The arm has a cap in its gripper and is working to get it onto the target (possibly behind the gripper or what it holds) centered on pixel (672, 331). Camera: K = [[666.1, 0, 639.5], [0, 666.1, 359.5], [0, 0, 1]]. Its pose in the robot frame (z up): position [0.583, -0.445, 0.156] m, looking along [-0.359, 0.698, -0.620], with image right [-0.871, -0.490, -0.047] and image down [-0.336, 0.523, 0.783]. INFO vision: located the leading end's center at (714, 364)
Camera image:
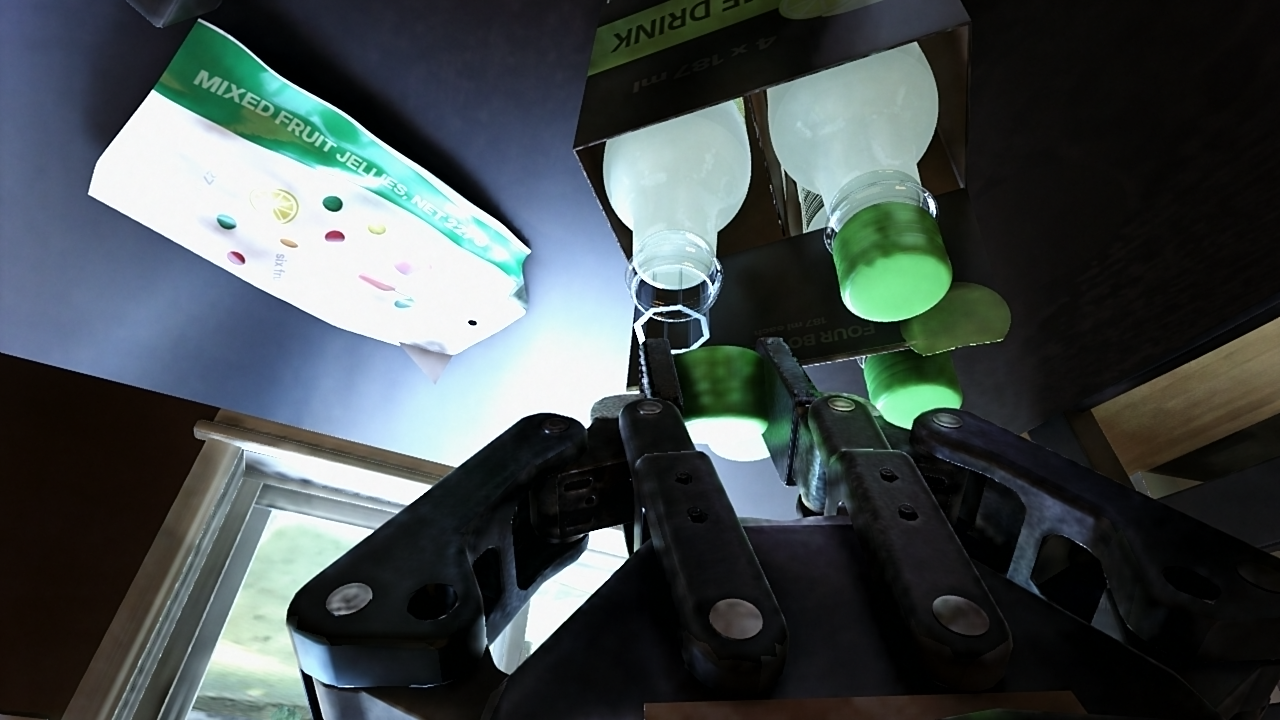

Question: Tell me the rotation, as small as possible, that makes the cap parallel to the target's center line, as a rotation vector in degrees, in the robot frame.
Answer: [13, 12, 0]
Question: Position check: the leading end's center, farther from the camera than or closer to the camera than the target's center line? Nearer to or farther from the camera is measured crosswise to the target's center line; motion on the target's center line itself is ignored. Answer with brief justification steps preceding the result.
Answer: Leading end at (714, 364), target at (672, 331)
Gap along the axis ≈ 12.0 mm
Pushed straight on, it lands at (713, 328)
Its miss has a component of 2.2 px closer to the camera
Scale that way ≈ 2.47 px/mm
Offset = 2.2 / 2.47 = 0.9 mm
So: Closer
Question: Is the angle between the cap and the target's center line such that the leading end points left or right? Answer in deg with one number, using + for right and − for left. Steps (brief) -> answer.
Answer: Leading end at (714, 364)
10 mm back along its center line: (716, 401)
If it were straight, that would be at (715, 396)
The difference has a component of 2.1 px right
At about 4.08 px/mm, that's 2.1 / 4.08 = 0.5 mm
Its back end leans asin(0.5 / 10) = 3° that way, so its leading end points left
So: -3
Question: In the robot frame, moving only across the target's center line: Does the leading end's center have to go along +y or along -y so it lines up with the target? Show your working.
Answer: Move right ≈ -10.8 mm, along [-0.84, -0.54, 0.00]
Move farther from the camera ≈ 0.9 mm, along [-0.54, 0.84, 0.00]
y: -10.8 × -0.54 + 0.9 × 0.84 = 6.6 mm
So: +y
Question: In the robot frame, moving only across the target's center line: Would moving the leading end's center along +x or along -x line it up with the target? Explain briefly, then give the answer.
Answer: Move right ≈ -10.8 mm, along [-0.84, -0.54, 0.00]
Move farther from the camera ≈ 0.9 mm, along [-0.54, 0.84, 0.00]
x: -10.8 × -0.84 + 0.9 × -0.54 = 8.6 mm
So: +x
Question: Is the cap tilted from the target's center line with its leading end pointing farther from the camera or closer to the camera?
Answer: Closer
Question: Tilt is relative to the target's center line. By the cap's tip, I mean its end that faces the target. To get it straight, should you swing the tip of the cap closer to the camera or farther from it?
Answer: farther
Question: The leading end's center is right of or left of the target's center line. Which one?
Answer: Right
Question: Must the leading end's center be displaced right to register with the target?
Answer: No
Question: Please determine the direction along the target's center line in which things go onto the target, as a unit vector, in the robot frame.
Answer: [0.00, 0.00, -1.00]
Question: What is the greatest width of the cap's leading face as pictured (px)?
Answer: 101
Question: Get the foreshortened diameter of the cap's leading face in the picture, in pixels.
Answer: 36
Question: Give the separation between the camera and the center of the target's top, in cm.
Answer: 17.9 cm
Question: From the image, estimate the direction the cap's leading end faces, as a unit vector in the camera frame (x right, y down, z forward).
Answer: [-0.03, -0.93, 0.37]
